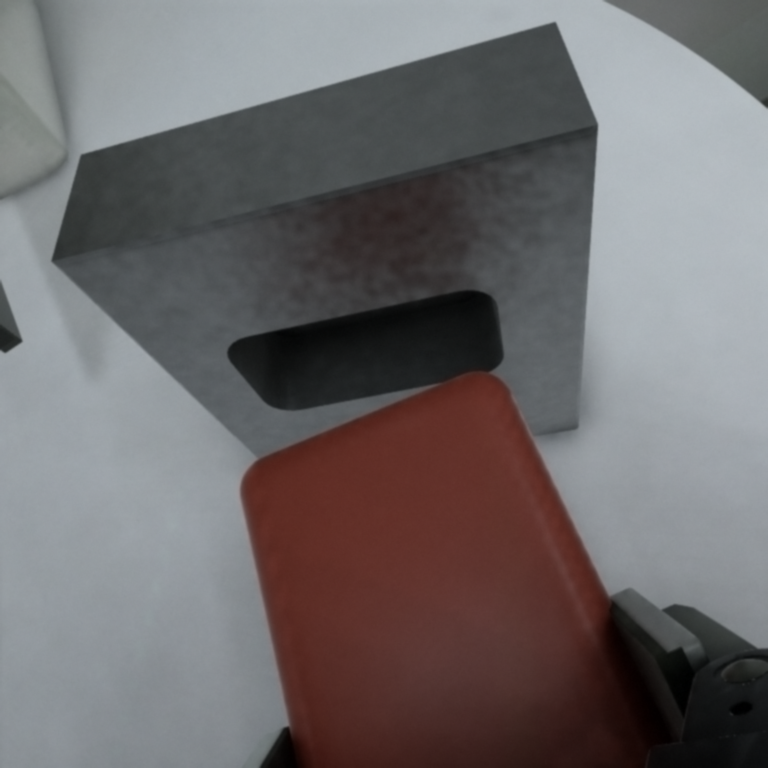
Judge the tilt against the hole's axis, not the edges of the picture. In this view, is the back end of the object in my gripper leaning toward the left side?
No

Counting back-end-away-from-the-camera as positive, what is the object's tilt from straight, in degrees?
3 degrees

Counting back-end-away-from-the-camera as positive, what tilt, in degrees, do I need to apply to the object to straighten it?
-3 degrees

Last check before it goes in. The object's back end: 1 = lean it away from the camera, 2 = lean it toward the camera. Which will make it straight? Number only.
2
